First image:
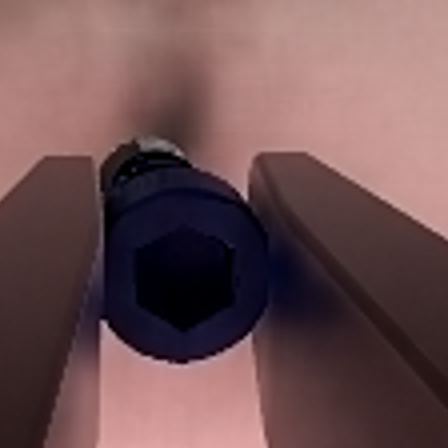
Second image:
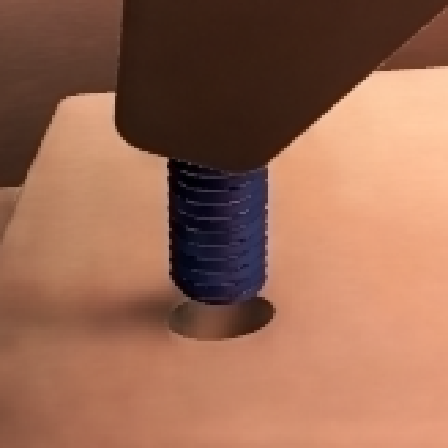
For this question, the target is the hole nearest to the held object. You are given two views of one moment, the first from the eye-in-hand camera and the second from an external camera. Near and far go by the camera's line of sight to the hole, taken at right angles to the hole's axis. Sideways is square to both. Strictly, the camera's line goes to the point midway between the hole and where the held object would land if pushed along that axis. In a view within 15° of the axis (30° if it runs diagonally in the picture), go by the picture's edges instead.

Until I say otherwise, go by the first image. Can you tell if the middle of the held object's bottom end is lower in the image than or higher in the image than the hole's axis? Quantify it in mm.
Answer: 0.1 mm lower

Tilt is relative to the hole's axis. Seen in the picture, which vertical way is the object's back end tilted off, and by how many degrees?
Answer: Down, 9°

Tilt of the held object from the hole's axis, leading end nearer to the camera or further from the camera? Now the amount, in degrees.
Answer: 10 degrees further

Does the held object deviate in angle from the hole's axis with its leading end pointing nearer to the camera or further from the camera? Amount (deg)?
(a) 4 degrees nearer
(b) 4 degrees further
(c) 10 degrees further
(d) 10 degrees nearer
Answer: c
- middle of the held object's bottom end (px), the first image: x=155, y=193
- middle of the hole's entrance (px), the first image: x=145, y=188
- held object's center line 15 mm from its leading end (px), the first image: x=168, y=232
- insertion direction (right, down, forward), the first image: [-0.17, 0.02, 0.99]
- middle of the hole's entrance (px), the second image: x=221, y=314
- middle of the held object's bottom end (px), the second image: x=218, y=277
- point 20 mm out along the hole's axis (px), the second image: x=201, y=87
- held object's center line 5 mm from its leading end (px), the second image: x=218, y=228
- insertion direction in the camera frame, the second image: [0.06, 0.96, 0.26]
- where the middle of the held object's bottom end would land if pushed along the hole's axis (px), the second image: x=221, y=314
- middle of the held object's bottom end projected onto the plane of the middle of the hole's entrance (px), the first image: x=143, y=189

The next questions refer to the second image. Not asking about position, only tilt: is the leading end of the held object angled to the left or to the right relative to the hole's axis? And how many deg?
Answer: 4 degrees left
